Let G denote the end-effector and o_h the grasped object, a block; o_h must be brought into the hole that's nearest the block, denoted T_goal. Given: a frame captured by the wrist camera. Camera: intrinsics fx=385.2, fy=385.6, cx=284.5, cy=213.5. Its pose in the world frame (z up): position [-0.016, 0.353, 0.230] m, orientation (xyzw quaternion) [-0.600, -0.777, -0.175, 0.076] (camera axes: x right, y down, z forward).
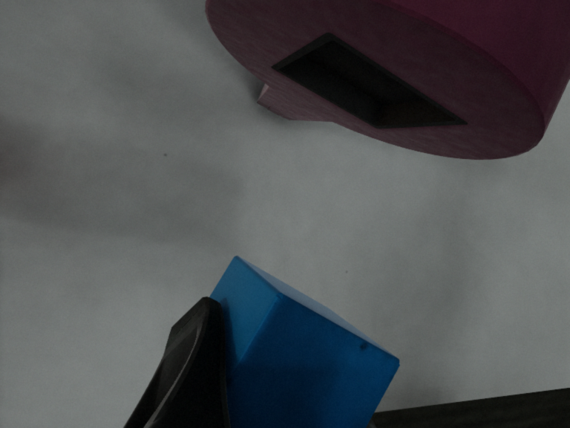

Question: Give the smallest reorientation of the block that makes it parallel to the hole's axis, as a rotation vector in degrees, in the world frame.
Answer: [1, 4, 10]

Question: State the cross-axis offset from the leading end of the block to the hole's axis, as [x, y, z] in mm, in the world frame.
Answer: [-1.0, -6.4, -20.0]

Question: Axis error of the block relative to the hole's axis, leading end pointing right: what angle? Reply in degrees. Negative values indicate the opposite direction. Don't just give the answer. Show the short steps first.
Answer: Leading end at [310, 302]
30 mm back along its center line: [266, 379]
If it were straight, that would be at [276, 379]
The difference has a component of 10.2 px left
At about 2.9 px/mm, that's 10.2 / 2.9 = 3.5 mm
Its tail end leans asin(3.5 / 30) = 7° that way, so its leading end points right
Answer: 7

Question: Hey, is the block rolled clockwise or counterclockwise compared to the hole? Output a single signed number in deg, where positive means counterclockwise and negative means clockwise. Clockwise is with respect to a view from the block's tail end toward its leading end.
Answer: -1

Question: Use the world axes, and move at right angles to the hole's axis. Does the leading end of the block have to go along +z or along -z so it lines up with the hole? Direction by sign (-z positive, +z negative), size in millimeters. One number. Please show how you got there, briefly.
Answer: Move right ≈ -15.0 mm, along [0.13, 0.88, 0.46]
Move to the far side ≈ 14.8 mm, along [0.07, 0.46, -0.89]
z: -15.0 × 0.46 + 14.8 × -0.89 = -20.1 mm
Answer: 20.1

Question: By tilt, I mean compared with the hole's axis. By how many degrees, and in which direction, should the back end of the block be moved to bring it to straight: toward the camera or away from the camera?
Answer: 8°, away from the camera

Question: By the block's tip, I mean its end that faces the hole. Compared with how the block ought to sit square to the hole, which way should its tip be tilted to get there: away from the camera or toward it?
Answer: Toward it

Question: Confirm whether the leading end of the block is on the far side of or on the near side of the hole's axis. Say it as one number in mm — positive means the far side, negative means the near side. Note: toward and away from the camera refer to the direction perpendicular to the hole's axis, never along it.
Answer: -14.8

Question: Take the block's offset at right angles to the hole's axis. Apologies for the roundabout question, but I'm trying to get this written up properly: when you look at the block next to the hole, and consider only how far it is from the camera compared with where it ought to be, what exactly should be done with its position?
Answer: Move it farther from the camera

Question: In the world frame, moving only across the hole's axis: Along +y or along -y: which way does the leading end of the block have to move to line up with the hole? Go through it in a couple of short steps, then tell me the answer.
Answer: Move right ≈ -15.0 mm, along [0.13, 0.88, 0.46]
Move to the far side ≈ 14.8 mm, along [0.07, 0.46, -0.89]
y: -15.0 × 0.88 + 14.8 × 0.46 = -6.4 mm
Answer: -y

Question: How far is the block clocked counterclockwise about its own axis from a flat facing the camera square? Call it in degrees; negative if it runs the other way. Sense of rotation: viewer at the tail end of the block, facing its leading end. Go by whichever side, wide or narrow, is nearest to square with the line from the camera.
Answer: -32

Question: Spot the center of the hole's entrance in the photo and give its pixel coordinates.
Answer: [359, 92]

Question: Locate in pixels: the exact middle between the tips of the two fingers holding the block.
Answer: [265, 348]

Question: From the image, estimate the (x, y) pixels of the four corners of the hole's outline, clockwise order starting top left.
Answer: [278, 69], [332, 39], [457, 120], [375, 125]

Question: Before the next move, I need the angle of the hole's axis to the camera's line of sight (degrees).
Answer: 72°

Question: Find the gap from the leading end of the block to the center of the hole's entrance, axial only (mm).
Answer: 78.4 mm

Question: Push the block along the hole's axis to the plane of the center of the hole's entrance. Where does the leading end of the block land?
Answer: [403, 95]
